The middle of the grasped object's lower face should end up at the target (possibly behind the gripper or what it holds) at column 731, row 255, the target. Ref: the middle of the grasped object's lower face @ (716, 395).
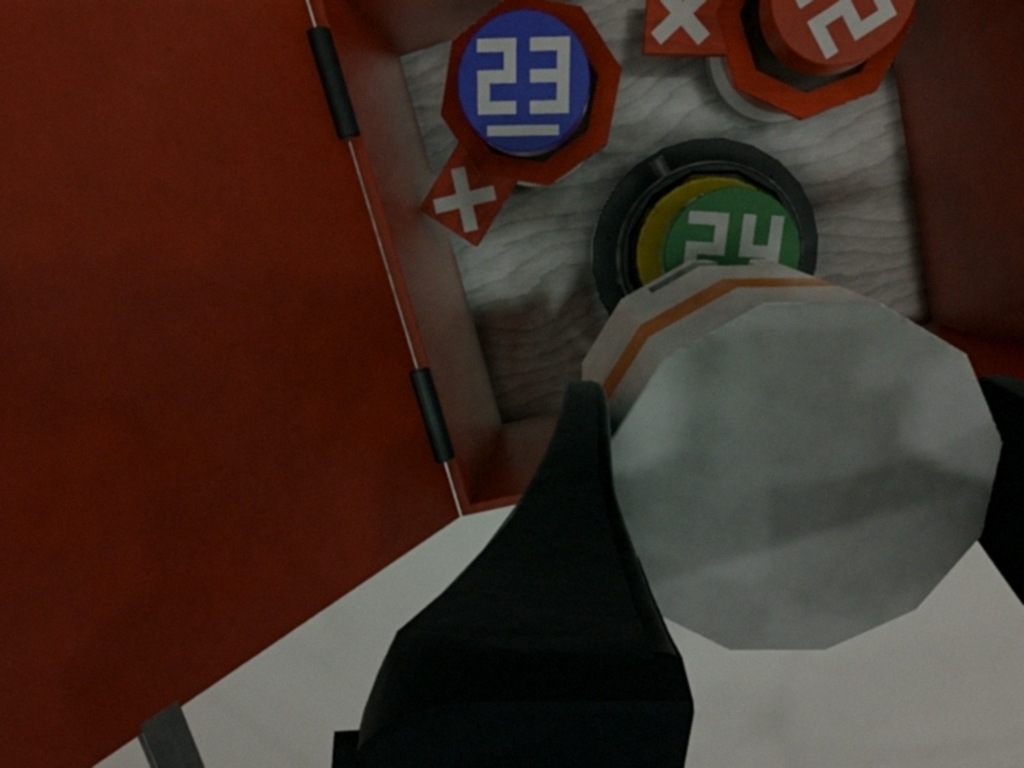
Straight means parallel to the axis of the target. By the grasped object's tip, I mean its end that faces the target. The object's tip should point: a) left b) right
b

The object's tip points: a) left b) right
a

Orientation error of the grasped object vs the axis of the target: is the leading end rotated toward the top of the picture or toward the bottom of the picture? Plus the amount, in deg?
6° up

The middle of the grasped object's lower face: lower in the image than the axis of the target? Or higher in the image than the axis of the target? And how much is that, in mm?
31.2 mm lower

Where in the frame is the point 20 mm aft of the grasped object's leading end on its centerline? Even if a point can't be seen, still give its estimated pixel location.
(743, 427)

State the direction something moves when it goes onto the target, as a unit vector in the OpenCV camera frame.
[0.09, -0.21, 0.97]

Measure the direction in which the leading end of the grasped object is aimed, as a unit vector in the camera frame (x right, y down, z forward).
[0.02, -0.31, 0.95]

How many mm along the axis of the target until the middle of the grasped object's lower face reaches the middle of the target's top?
Unclear when looking along the axis: about 6 to 25 mm. A side view would settle it.

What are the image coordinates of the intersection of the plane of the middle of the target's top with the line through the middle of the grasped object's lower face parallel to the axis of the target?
(701, 377)
